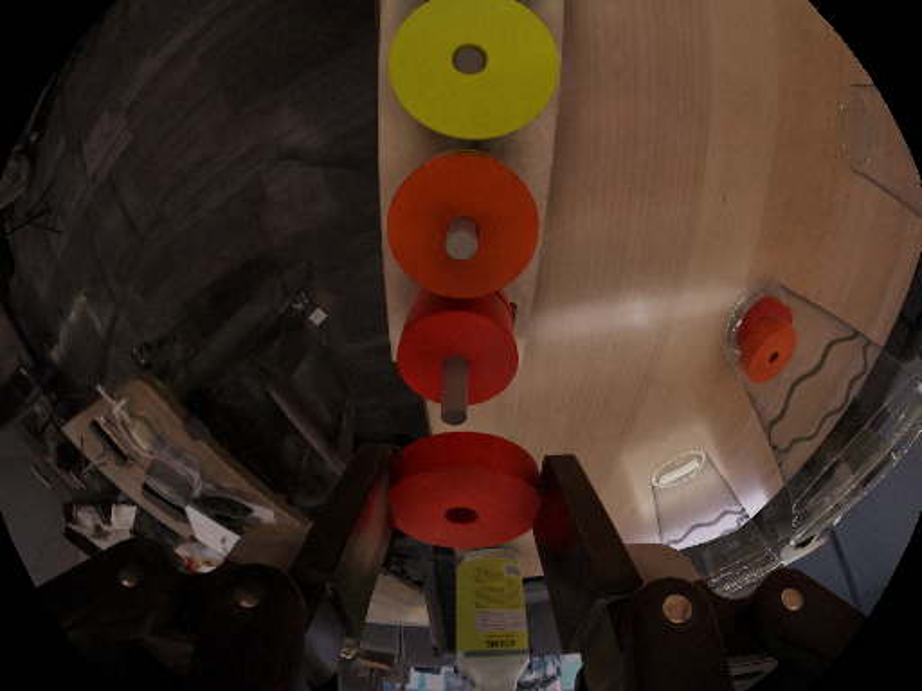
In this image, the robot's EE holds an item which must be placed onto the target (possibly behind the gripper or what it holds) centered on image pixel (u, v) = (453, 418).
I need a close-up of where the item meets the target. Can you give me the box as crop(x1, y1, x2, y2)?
crop(310, 380, 570, 640)
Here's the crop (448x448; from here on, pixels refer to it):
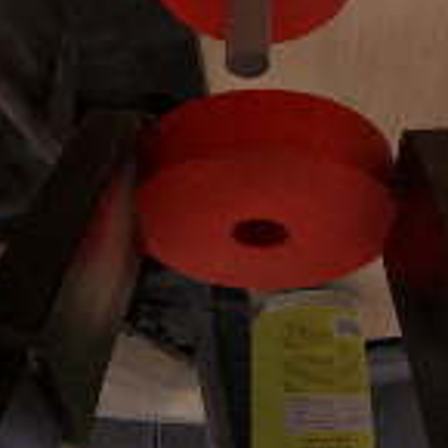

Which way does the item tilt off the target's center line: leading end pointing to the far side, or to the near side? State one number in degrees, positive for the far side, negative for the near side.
+5.3

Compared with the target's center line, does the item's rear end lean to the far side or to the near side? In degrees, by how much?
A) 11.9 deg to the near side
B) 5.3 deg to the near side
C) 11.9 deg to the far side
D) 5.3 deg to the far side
B

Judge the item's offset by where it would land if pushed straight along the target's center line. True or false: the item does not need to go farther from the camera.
True

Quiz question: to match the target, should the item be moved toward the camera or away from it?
Toward it

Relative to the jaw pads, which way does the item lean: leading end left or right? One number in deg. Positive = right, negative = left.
0.0

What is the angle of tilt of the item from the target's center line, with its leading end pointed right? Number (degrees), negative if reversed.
+0.8

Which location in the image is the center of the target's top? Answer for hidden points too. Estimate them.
(247, 66)

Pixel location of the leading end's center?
(265, 174)

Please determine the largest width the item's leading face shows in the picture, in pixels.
256

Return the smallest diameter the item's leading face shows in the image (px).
151

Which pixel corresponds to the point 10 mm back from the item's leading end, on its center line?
(263, 233)

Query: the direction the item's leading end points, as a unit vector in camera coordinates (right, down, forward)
[0.03, -0.51, 0.86]

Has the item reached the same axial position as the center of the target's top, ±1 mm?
no

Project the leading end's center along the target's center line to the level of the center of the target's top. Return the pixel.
(266, 102)

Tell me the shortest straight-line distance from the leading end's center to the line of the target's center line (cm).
0.92
